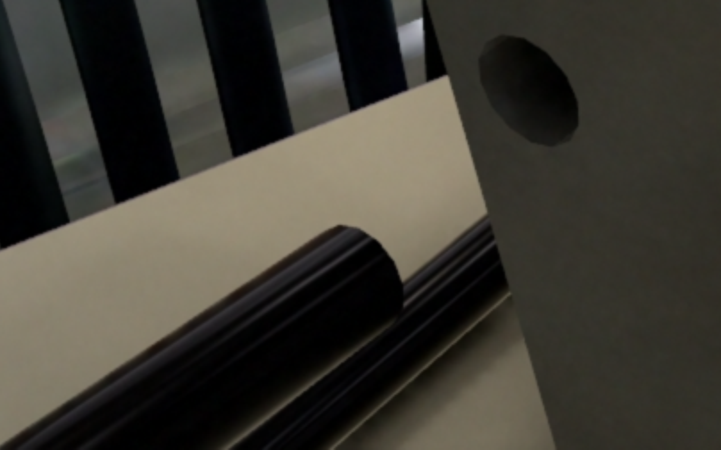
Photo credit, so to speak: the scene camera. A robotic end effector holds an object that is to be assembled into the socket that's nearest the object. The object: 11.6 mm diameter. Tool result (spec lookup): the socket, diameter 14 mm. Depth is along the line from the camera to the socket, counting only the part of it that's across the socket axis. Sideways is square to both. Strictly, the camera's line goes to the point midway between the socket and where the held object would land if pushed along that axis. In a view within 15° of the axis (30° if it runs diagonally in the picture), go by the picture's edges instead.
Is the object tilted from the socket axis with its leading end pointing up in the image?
No

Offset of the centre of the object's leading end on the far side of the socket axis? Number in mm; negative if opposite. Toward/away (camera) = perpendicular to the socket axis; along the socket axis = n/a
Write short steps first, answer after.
Leading end at (358, 276), socket at (527, 91)
Gap along the axis ≈ 27.9 mm
Pushed straight in, it lands at (530, 138)
Its miss has a component of 27.2 px away from the camera
Scale that way ≈ 5.52 px/mm
Offset = 27.2 / 5.52 = 4.9 mm
So: +4.9

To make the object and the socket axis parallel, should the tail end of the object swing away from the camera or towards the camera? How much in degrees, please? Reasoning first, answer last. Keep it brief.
If it were straight, the object would be seen about 61° from end-on
It's seen about 49° from end-on
Its tail end leans 61 - 49 = 12° towards the camera, so its leading end points away from the camera
So: Away, 12 deg

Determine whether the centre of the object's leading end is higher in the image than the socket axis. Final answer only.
No

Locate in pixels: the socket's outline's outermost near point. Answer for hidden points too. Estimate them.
(559, 65)

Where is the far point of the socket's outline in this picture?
(498, 115)

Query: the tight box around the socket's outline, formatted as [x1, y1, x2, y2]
[479, 35, 578, 146]

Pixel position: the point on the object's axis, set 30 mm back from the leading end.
(149, 425)

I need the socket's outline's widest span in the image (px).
127 px

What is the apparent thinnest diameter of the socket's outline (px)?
77 px

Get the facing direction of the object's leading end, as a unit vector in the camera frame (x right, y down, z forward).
[0.63, -0.33, 0.70]

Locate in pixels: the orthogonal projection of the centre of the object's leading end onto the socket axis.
(351, 228)
